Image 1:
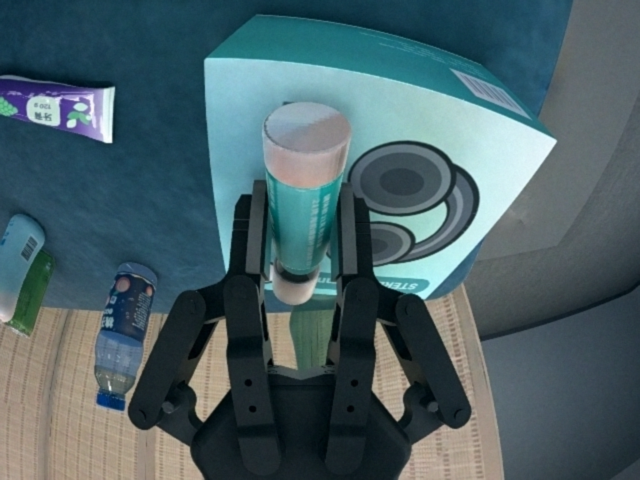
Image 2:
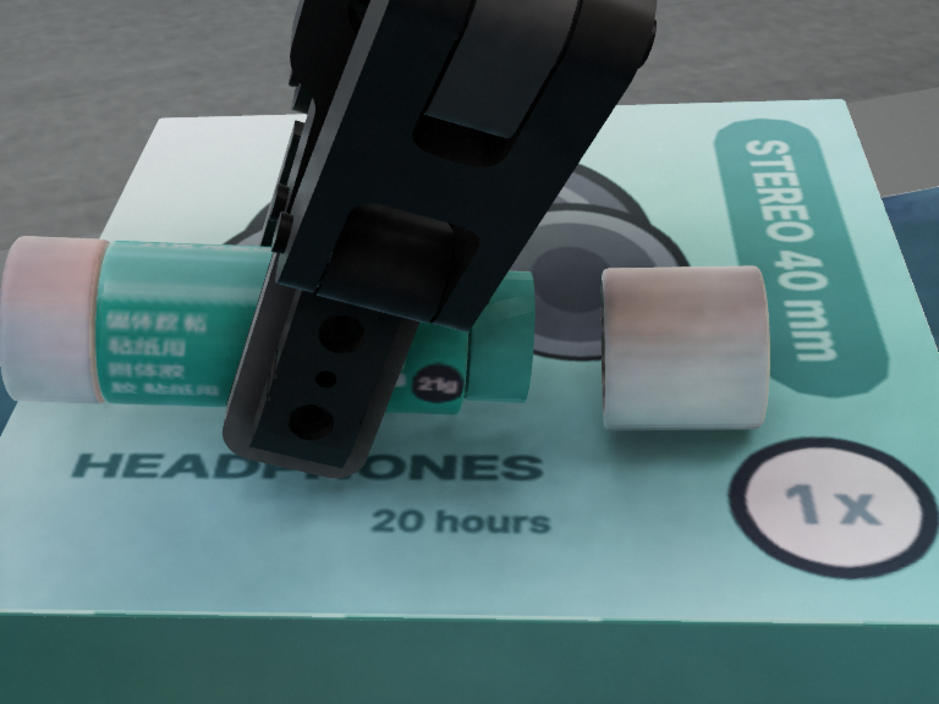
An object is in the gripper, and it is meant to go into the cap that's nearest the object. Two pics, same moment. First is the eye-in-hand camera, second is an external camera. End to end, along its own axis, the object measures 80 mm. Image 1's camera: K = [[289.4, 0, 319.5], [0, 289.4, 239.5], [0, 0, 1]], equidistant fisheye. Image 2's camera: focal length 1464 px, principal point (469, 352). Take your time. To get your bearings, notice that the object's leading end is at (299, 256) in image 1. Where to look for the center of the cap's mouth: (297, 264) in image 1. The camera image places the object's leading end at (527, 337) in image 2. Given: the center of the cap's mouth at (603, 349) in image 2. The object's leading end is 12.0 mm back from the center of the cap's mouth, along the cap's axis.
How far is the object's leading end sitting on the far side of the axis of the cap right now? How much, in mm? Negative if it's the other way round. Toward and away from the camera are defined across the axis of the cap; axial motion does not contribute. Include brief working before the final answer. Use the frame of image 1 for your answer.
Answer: Image 1: leading end at (299, 256), cap at (297, 264)
Image 2: leading end at (527, 337), cap at (603, 349)
Let g be the gap along the axis, d the offset away from image 1's camera, and s the offset to the right in image 1
s ≈ 0.5 mm
In image 1 it looks 4.6 mm out along the axis: 0.55 g + 0.84 d = 4.6
In image 2 it looks 11.9 mm out along the axis: 1.0 g + 0.02 d + 0.02 s = 11.9
Solving: g = 11.9 mm, d = -2.3 mm
Answer: -2.3
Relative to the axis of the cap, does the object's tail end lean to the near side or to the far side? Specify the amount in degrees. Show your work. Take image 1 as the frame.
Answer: If it were straight, the object would be seen about 35° from end-on
It's seen about 28° from end-on
Its tail end leans 35 - 28 = 7° to the near side, so its leading end points to the far side
Answer: near side, 7 degrees
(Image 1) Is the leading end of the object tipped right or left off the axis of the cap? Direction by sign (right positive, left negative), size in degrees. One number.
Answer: 4
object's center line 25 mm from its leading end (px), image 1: (301, 228)
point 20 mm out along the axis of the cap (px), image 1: (301, 242)
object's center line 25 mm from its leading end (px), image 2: (369, 331)
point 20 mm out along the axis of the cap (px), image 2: (477, 351)
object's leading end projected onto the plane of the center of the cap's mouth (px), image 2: (603, 336)
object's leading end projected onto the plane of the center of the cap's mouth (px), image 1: (297, 268)
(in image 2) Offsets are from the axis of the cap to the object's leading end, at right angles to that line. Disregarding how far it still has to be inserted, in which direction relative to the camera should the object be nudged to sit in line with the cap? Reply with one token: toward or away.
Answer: away
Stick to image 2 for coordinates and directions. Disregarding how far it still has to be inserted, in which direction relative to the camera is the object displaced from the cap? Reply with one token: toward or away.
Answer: toward
